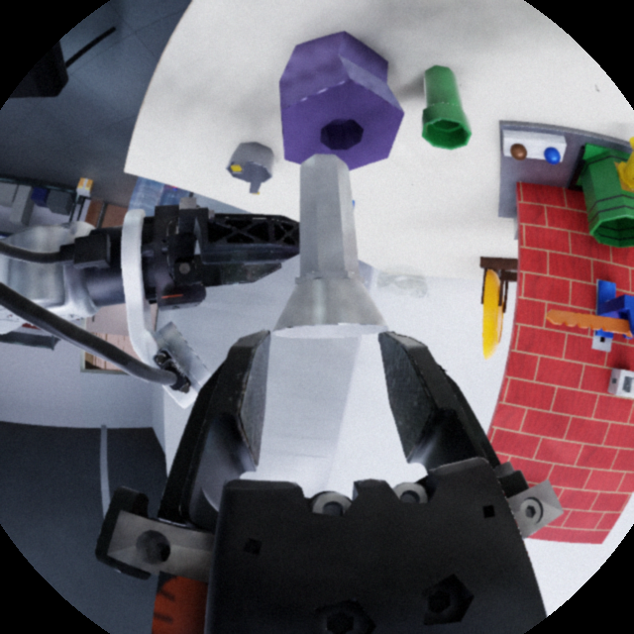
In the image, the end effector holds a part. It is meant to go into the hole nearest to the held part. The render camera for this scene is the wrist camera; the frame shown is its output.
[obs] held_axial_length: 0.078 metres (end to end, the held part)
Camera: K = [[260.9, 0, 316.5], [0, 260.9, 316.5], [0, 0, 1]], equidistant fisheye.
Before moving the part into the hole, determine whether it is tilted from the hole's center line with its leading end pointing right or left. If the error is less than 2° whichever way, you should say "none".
Right
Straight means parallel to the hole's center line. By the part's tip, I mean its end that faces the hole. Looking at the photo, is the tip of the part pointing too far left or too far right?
It's pointing too far right.
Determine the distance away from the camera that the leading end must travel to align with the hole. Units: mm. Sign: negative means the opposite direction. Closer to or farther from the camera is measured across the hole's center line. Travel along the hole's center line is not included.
5
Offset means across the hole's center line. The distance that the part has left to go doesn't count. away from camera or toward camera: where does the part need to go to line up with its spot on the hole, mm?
away from camera, 5 mm
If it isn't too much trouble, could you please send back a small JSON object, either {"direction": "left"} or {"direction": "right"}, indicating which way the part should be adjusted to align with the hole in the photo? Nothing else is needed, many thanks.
{"direction": "right"}
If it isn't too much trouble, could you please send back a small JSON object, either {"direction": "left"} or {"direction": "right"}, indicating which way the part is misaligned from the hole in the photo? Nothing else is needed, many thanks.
{"direction": "left"}
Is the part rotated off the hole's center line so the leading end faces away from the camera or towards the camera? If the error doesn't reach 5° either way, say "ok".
ok
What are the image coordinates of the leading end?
(323, 168)
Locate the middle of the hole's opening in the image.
(341, 135)
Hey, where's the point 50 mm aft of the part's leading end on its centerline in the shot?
(328, 262)
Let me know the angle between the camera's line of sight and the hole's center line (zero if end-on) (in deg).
41°
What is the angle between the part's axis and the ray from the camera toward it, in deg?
48°
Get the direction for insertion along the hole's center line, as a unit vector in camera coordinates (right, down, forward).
[-0.11, -0.98, 0.19]
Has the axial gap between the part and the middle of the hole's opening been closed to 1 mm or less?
No
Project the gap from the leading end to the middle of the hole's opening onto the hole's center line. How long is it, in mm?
28 mm
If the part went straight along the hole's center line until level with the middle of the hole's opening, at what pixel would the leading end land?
(316, 133)
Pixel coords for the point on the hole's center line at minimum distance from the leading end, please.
(351, 169)
